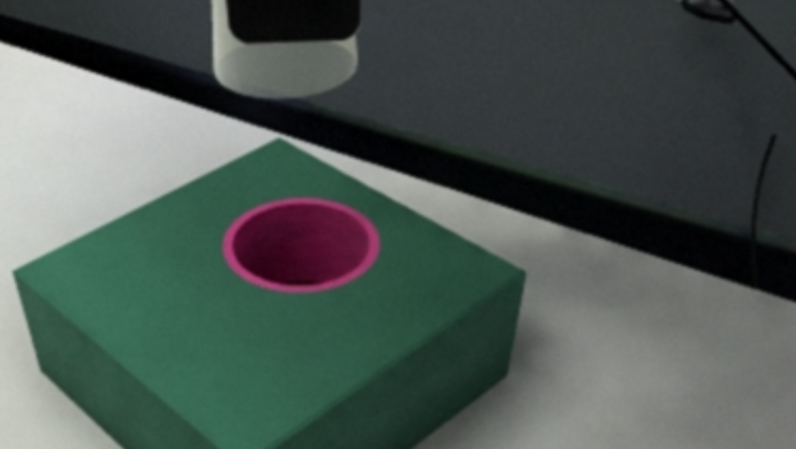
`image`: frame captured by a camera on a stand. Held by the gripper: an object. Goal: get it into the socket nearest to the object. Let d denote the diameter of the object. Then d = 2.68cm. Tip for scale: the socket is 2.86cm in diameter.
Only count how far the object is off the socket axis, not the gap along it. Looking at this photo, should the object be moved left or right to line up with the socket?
It should be moved right.

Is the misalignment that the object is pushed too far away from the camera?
Yes

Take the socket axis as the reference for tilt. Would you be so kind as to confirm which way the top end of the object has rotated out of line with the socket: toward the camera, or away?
Away

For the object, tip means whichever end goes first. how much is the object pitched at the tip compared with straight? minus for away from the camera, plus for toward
+2°
